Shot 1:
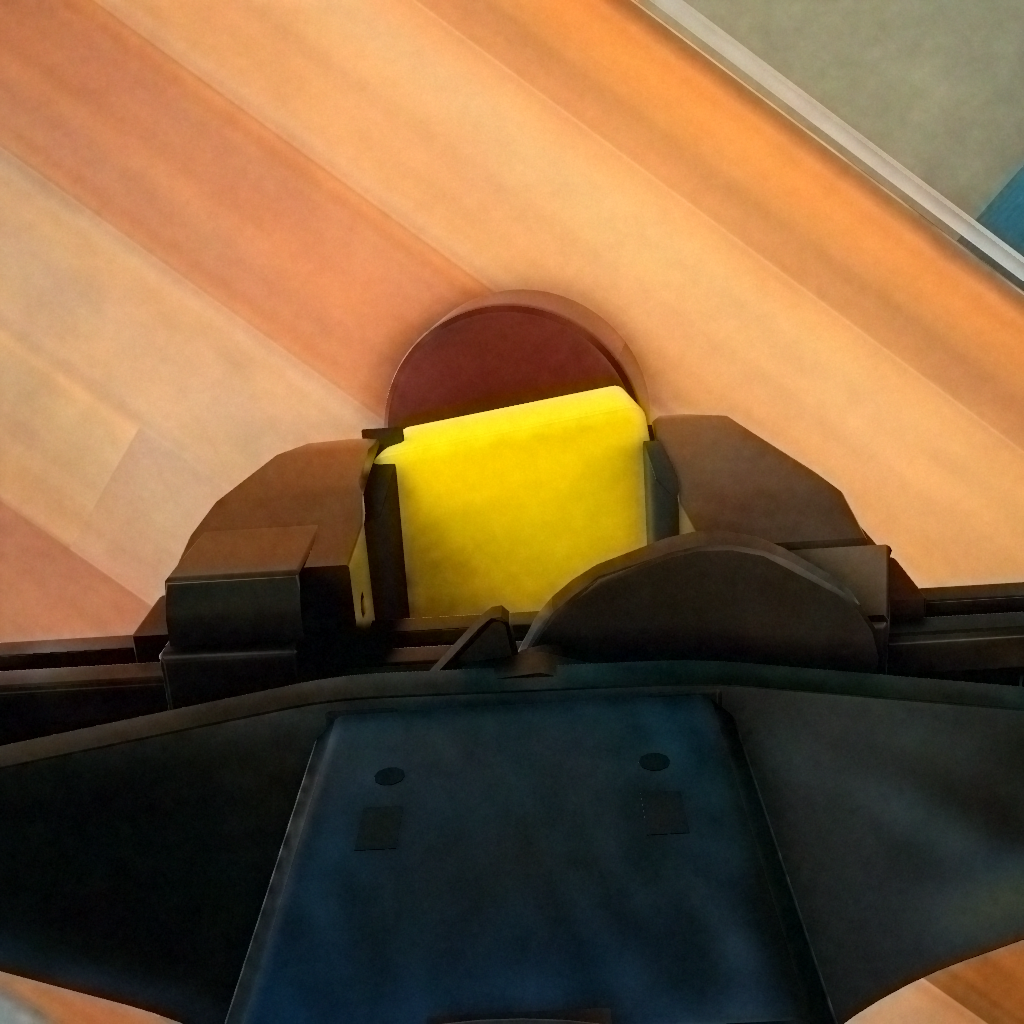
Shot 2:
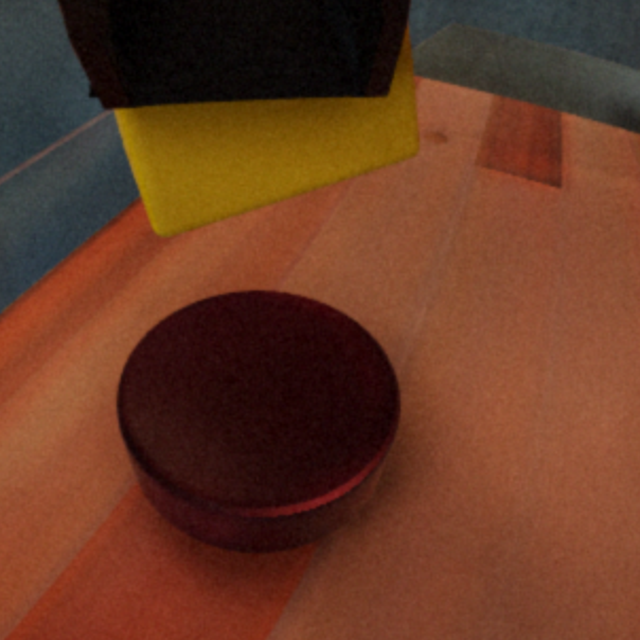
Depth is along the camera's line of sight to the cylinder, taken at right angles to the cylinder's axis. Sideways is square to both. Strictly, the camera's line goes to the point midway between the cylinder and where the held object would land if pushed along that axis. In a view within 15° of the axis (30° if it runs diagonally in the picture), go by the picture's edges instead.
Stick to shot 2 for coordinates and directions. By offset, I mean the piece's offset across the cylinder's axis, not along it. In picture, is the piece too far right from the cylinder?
No

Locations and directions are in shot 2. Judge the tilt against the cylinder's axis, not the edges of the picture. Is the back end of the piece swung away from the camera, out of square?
Yes

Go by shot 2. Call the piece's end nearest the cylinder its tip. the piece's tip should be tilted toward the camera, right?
no

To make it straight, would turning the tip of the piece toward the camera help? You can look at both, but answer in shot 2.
No

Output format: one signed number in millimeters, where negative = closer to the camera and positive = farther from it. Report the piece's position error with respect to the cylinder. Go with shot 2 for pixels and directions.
8.8

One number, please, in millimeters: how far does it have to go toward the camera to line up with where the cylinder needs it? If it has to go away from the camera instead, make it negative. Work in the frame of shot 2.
+8.8 mm

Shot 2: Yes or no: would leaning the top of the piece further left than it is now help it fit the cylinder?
no

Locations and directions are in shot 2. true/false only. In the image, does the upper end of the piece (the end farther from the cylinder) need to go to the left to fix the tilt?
false

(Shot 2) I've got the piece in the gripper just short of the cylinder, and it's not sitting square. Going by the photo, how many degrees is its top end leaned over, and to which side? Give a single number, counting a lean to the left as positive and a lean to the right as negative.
11°
